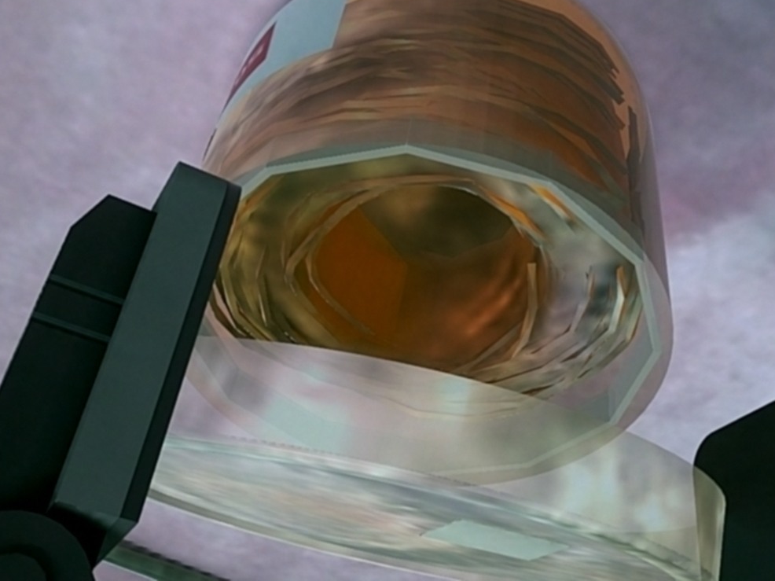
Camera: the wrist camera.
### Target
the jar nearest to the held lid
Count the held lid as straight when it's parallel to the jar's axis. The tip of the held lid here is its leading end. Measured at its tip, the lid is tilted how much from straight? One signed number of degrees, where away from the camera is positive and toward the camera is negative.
-22.7°
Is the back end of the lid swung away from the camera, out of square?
Yes
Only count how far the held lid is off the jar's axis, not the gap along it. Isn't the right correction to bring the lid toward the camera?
No
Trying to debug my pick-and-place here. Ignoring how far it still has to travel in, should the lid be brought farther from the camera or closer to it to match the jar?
Farther
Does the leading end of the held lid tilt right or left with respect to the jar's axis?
right
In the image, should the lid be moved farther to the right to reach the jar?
No
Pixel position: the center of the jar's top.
(415,338)
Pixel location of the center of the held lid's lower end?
(402,453)
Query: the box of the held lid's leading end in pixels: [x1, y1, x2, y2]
[82, 335, 725, 532]
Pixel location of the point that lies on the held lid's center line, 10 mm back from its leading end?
(385,526)
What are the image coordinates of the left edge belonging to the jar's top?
(170,304)
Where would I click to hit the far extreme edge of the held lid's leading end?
(404,504)
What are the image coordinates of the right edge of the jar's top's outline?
(653,370)
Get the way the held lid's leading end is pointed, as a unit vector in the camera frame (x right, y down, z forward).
[0.19, -0.88, 0.44]
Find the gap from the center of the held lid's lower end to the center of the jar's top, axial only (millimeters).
27.3
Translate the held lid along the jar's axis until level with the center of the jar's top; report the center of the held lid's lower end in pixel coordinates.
(423,308)
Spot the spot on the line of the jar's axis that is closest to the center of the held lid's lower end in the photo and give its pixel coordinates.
(394,482)
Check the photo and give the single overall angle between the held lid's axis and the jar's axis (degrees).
23.2
